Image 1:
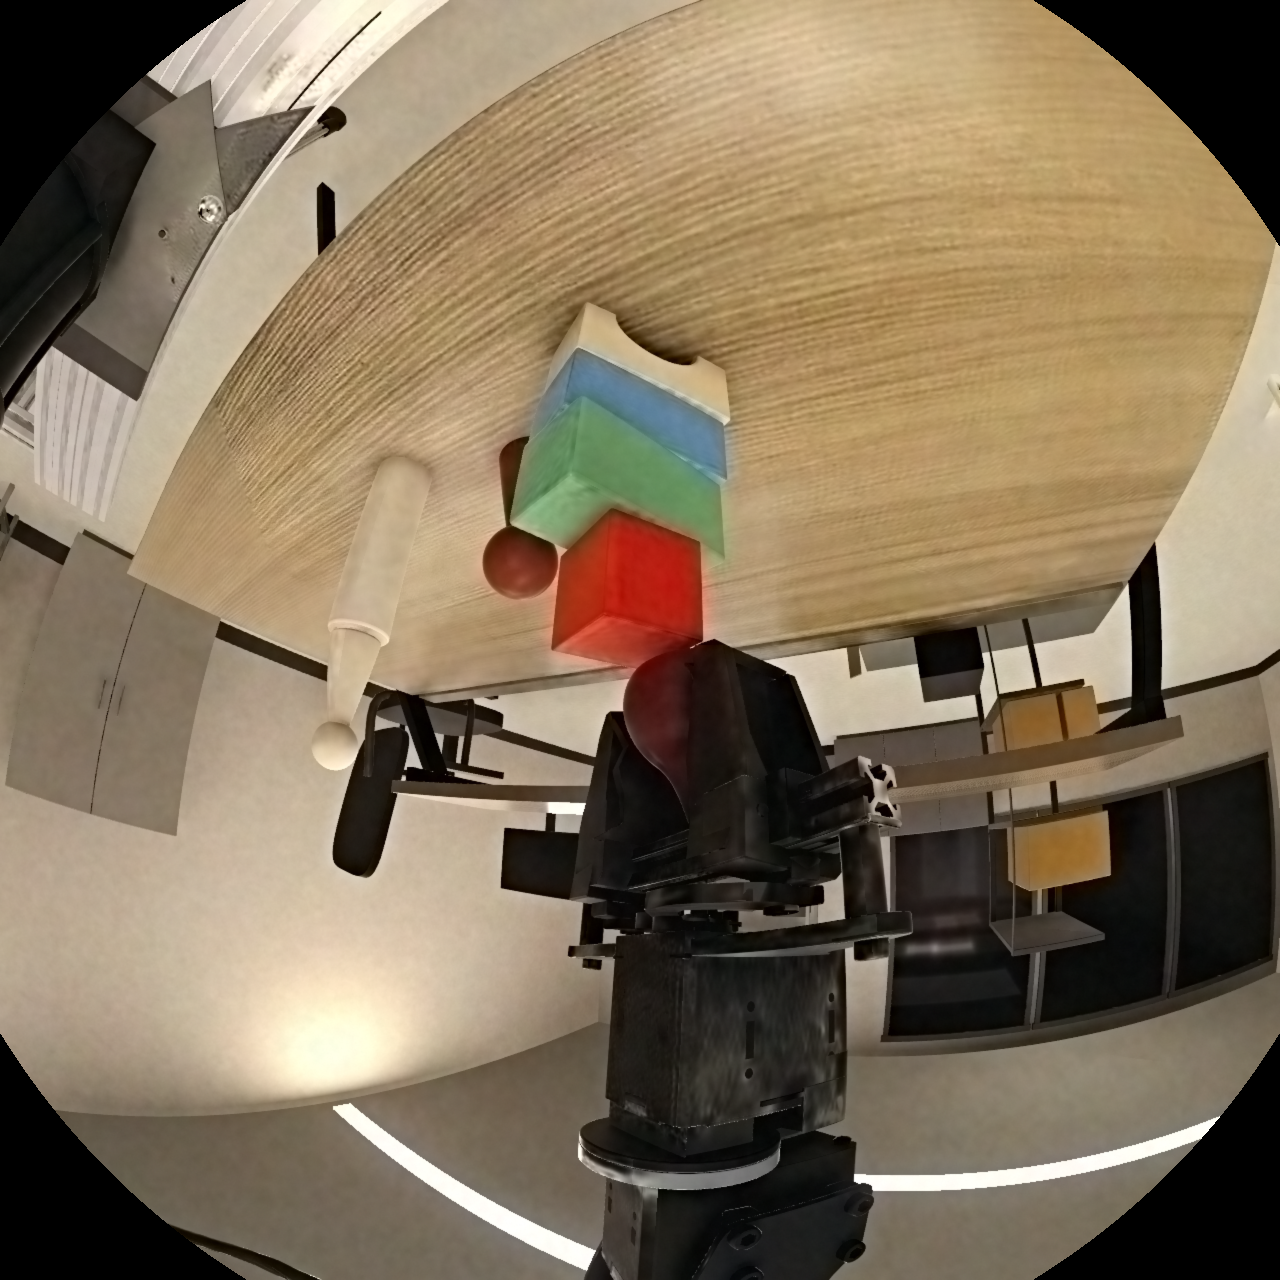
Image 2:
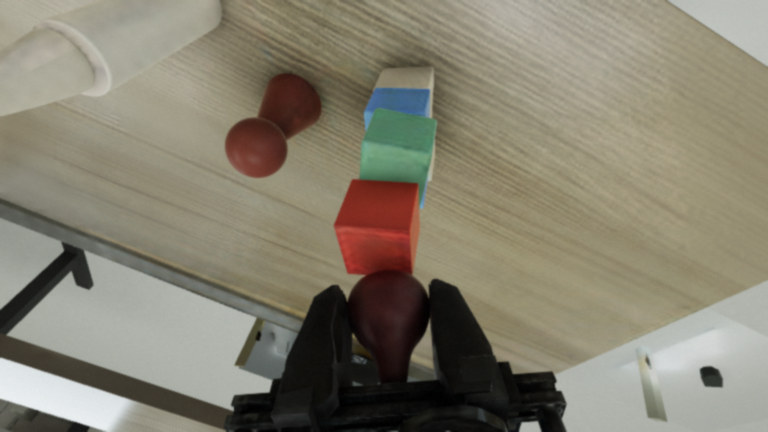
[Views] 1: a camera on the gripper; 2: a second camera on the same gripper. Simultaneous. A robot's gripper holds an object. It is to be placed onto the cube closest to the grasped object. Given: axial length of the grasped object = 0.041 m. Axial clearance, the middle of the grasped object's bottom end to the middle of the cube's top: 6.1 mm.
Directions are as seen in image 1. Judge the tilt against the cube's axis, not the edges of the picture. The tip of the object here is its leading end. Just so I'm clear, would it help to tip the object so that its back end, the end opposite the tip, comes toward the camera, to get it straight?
No
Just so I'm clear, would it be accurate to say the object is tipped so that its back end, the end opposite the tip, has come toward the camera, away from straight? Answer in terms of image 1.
Yes
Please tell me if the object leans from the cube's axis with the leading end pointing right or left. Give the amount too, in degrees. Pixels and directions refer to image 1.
9° left
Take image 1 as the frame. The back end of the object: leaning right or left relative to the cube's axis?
right
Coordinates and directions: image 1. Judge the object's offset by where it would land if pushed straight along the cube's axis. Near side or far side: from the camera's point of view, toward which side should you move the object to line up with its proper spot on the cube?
Near side
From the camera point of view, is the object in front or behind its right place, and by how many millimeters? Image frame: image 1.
Behind, 4 mm
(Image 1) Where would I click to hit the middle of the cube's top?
[625, 647]
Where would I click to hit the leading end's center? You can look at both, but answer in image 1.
[683, 676]
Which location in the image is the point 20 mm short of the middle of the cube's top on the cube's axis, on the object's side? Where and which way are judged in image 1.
[621, 723]
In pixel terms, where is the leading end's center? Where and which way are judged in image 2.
[387, 290]
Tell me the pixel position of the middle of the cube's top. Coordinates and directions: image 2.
[374, 254]
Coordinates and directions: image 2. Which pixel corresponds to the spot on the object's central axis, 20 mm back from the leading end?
[390, 334]
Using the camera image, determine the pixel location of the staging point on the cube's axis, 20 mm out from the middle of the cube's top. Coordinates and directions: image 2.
[363, 295]
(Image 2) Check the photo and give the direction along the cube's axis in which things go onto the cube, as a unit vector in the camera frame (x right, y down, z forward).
[0.18, -0.67, 0.72]
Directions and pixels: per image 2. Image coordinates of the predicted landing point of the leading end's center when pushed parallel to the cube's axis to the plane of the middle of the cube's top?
[389, 278]
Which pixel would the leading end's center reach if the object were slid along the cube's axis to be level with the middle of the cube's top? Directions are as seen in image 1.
[683, 654]
